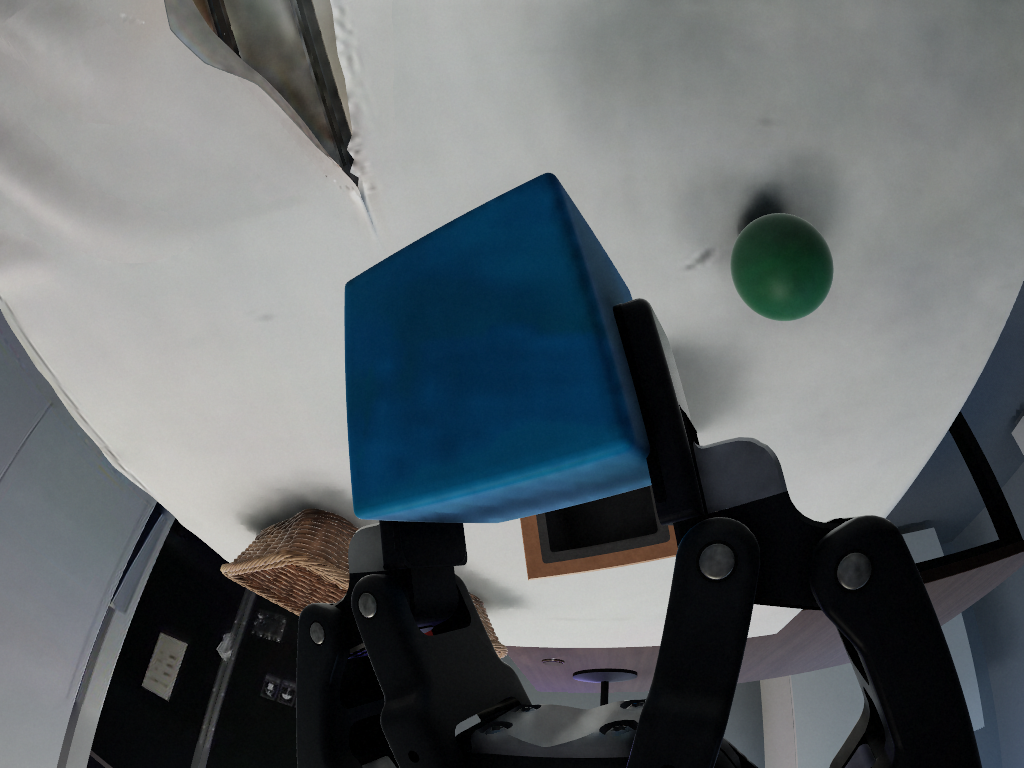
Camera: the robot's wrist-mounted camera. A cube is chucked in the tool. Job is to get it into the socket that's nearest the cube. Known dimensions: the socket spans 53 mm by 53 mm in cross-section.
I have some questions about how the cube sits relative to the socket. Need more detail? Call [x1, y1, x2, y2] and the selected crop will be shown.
[410, 100, 980, 670]
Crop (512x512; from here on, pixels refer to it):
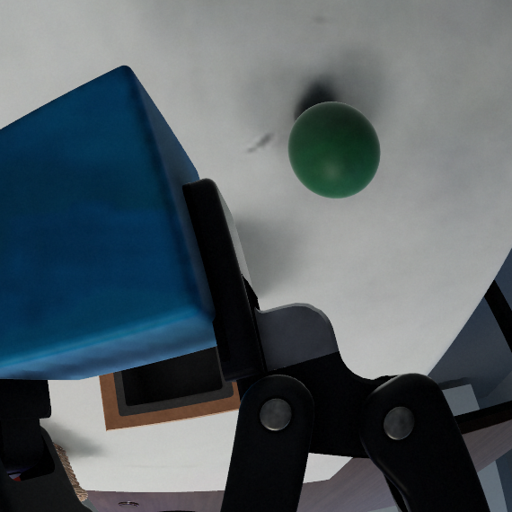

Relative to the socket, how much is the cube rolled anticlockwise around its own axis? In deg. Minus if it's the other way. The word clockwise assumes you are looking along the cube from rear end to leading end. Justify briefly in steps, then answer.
Across its leading end, its midline runs from (120, 199) to (156, 362)
Matched to the socket, that would run from (123, 198) to (153, 363)
So it's rolled about 2° anticlockwise
So: 2

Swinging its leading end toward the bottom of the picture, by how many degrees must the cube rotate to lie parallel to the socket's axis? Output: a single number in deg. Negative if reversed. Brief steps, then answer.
Leading end at (138, 275)
30 mm back along its center line: (86, 246)
If it were straight, that would be at (85, 242)
The difference has a component of 3.7 px toward the bottom of the picture
At about 4.56 px/mm, that's 3.7 / 4.56 = 0.8 mm
Its rear end leans asin(0.8 / 30) = 2° that way, so its leading end points toward the top of the picture
So: 2

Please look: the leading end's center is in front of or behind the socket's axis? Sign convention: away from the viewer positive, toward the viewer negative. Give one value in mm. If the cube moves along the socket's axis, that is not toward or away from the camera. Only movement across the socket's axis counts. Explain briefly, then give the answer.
Leading end at (138, 275), socket at (164, 349)
Gap along the axis ≈ 105.4 mm
Pushed straight in, it lands at (217, 326)
Its miss has a component of 39.9 px toward the viewer
Scale that way ≈ 1.84 px/mm
Offset = 39.9 / 1.84 = 21.7 mm
So: -21.7

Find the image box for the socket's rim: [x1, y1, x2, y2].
[112, 288, 223, 406]

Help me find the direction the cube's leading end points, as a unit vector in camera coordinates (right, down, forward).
[0.47, 0.25, 0.84]

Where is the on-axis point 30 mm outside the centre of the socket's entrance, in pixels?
(143, 343)
